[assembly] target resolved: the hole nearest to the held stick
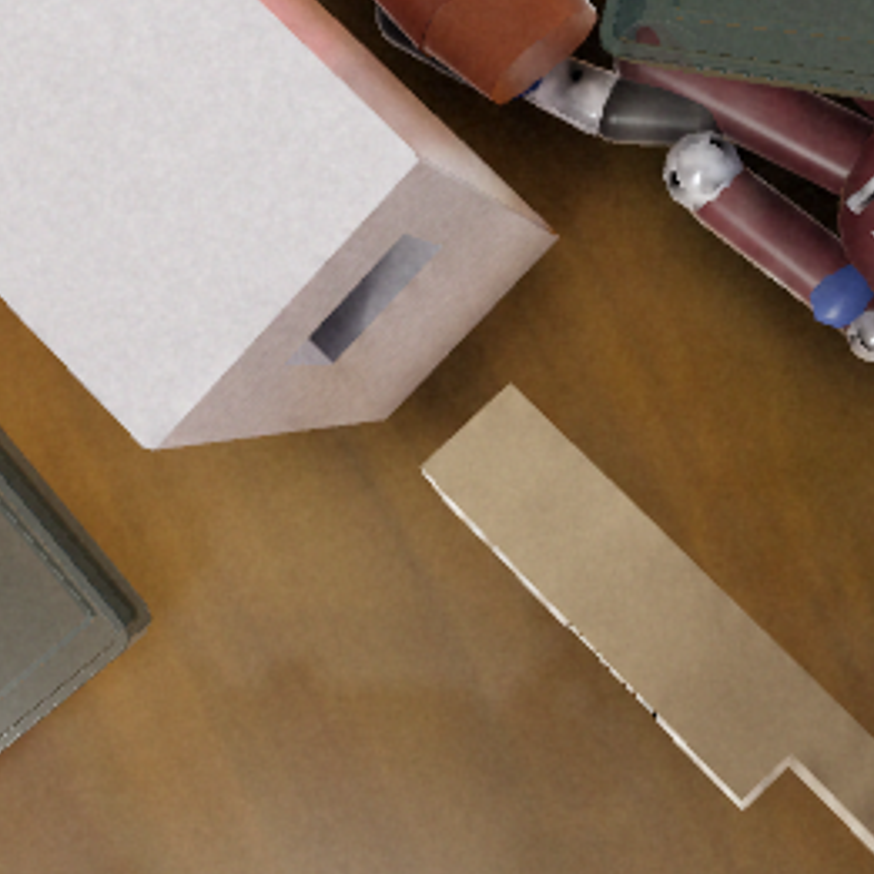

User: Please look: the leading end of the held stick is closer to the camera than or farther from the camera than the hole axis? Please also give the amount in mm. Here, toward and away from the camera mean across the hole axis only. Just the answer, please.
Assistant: Closer, 6.1 mm
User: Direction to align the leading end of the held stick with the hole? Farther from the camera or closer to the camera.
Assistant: Farther
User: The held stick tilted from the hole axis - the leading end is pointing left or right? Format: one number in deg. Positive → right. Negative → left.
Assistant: 0
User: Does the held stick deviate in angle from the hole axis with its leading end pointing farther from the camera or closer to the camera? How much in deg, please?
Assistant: Farther, 13 degrees
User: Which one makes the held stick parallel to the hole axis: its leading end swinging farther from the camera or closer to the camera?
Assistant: Closer
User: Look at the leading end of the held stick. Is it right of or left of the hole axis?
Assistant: Left
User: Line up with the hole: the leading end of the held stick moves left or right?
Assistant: Right
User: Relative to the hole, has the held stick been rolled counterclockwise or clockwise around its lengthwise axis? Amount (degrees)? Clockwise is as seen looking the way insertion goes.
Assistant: Clockwise, 15 degrees
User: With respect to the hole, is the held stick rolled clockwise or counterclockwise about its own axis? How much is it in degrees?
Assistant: Clockwise, 15 degrees
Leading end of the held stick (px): [475, 442]
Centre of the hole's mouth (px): [366, 302]
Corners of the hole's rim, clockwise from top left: [404, 233], [442, 246], [333, 363], [284, 363]
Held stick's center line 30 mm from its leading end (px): [762, 732]
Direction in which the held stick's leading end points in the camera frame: [-0.65, -0.67, 0.36]
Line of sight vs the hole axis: 77 degrees
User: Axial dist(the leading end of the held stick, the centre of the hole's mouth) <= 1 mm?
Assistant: No
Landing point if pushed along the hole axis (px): [339, 305]
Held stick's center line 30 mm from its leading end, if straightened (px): [760, 729]
